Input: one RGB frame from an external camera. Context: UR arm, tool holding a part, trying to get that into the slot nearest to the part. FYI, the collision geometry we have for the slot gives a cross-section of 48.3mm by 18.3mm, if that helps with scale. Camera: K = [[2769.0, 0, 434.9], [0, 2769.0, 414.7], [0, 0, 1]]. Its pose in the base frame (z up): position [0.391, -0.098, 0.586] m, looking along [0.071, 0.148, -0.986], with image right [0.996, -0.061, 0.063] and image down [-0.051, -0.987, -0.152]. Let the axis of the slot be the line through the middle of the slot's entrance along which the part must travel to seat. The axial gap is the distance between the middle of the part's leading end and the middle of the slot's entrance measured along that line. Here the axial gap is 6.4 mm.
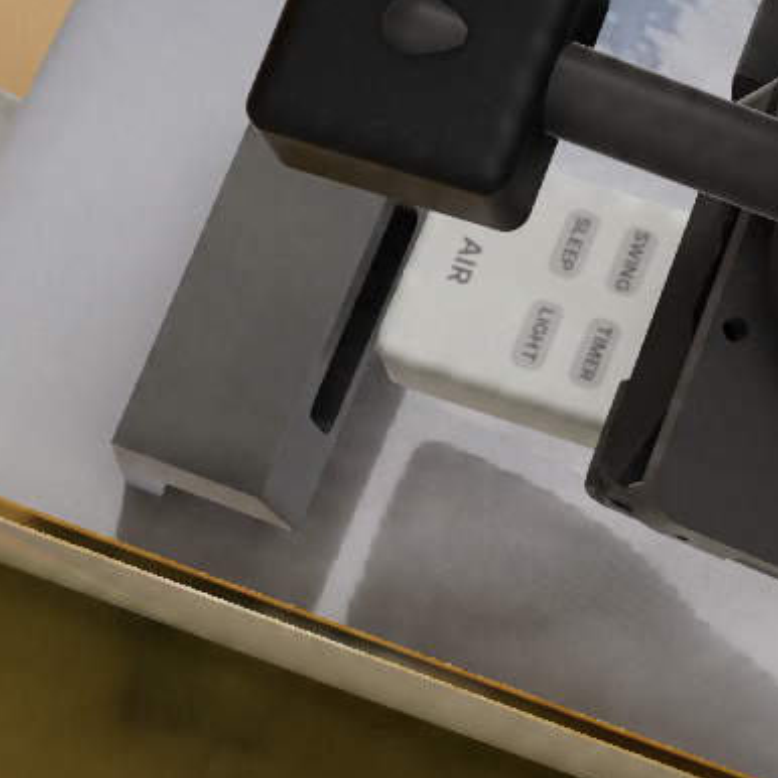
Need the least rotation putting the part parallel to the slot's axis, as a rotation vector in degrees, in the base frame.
[1, 0, -2]

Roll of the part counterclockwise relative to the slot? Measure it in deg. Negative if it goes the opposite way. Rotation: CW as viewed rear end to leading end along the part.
-6.6

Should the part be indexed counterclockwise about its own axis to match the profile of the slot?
Yes

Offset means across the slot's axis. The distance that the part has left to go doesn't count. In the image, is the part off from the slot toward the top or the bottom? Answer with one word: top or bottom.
top

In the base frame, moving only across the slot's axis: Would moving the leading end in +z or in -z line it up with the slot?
-z

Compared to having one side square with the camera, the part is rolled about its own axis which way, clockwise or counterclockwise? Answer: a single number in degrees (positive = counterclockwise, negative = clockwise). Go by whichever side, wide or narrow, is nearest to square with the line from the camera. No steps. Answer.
-19.7

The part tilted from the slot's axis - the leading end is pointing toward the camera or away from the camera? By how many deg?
Away, 0.2 degrees

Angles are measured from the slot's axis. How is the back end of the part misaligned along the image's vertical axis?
Tilted up

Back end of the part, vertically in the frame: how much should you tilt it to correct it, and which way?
1.7°, down

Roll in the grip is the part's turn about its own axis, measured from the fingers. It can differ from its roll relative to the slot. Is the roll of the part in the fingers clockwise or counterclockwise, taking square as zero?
Clockwise

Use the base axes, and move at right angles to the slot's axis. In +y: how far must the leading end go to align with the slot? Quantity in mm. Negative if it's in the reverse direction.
-11.8

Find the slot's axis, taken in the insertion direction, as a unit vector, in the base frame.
[-0.87, 0.42, -0.25]
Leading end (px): [417, 261]
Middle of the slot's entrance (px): [365, 313]
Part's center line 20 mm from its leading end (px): [513, 291]
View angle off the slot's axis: 73.5 degrees
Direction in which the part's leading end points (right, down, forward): [-0.92, -0.30, 0.25]
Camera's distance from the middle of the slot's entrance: 54.0 cm
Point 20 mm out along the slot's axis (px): [459, 347]
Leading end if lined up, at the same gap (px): [395, 324]
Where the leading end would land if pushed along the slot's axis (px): [387, 250]
